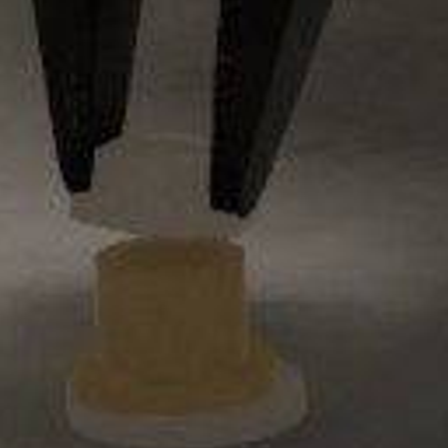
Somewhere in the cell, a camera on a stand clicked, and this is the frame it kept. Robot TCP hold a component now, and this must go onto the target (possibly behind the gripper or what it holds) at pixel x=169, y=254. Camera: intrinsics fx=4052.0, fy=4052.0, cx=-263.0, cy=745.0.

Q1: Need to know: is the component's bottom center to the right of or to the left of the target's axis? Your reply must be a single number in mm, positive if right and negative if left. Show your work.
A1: Bottom at (164, 221), target at (169, 254)
Gap along the axis ≈ 2.1 mm
Pushed straight on, it lands at (165, 253)
Its miss has a component of 4.3 px left
Scale that way ≈ 15.14 px/mm
Offset = 4.3 / 15.14 = 0.3 mm
Final answer: -0.3

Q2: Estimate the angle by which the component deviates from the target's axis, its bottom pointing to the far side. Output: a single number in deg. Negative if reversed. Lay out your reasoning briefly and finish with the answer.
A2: If it were straight, the component would be seen about 75° from end-on
It's seen about 81° from end-on
Its tail end leans 81 - 75 = 6° to the far side, so its bottom points to the near side
Final answer: -6
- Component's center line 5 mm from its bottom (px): (170, 146)
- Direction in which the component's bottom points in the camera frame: [-0.05, 0.96, 0.29]
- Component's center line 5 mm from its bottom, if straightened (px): (162, 147)
